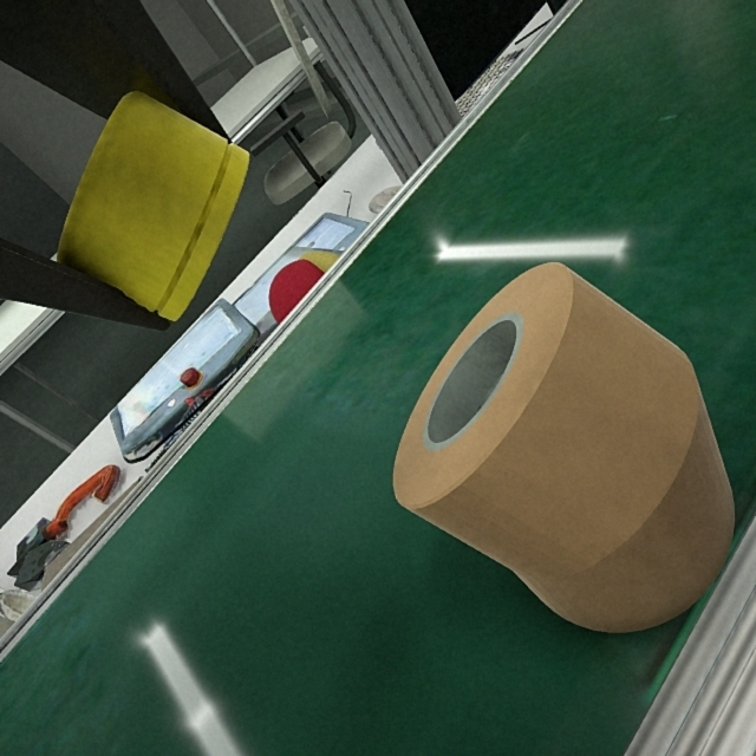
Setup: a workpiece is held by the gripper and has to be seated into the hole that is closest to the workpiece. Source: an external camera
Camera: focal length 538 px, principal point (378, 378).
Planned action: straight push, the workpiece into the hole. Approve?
Not yet. Tilt the workpiece's back end 7° toward the top of the picture and 18° away from the viewer, pivoting on its leading end. Shift the workpiece 4.1 mm toward the top of the picture and 23.9 mm away from the viewer. Then guide it straight in.
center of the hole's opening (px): (469, 380)
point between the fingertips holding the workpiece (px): (179, 242)
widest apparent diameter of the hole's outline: 144 px
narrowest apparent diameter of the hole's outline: 45 px
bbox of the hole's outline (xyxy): [427, 320, 516, 442]
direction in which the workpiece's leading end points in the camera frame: [0.82, 0.35, 0.45]
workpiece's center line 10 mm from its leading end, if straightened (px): (158, 205)
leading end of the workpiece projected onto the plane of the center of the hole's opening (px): (491, 417)
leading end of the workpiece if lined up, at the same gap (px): (242, 233)
